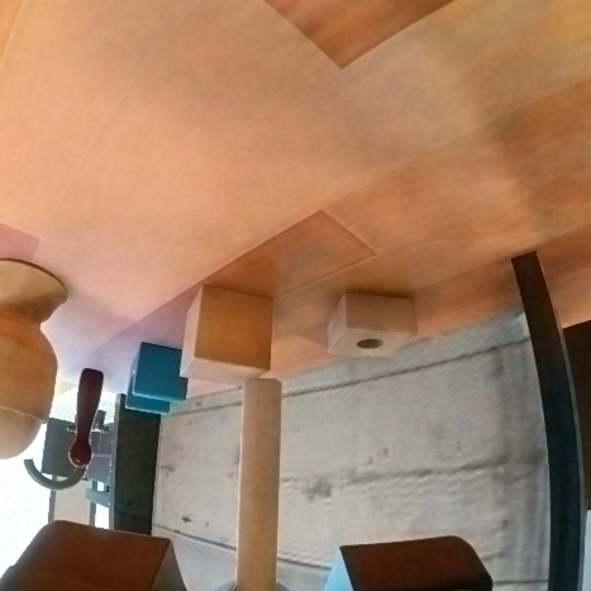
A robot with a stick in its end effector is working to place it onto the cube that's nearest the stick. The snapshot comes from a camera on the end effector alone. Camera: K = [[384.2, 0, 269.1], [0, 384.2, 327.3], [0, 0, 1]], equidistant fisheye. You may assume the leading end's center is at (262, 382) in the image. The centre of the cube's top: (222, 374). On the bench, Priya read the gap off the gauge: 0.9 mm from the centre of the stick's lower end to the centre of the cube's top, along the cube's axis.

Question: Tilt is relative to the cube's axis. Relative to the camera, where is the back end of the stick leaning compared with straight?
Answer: Away from the camera
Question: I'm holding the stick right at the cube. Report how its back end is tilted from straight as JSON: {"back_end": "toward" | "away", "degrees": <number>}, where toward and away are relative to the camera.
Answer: {"back_end": "away", "degrees": 4}
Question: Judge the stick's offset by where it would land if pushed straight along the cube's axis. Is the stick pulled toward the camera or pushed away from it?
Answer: pushed
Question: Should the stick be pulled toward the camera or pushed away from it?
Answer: pulled
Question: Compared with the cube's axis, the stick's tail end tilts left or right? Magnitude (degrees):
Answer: 1 degree right
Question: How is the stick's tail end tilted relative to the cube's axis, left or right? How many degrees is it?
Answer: 1 degree right
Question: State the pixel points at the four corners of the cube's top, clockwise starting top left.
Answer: (193, 357), (271, 370), (245, 387), (178, 376)
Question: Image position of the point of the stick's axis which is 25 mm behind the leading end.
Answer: (261, 444)
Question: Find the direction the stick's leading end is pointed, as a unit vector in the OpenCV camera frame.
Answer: [0.02, -0.94, 0.34]
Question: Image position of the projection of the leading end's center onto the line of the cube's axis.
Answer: (222, 376)
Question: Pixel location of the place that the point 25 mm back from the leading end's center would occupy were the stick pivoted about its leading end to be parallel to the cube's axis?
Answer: (259, 444)
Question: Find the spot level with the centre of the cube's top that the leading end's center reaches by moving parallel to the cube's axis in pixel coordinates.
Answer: (262, 379)
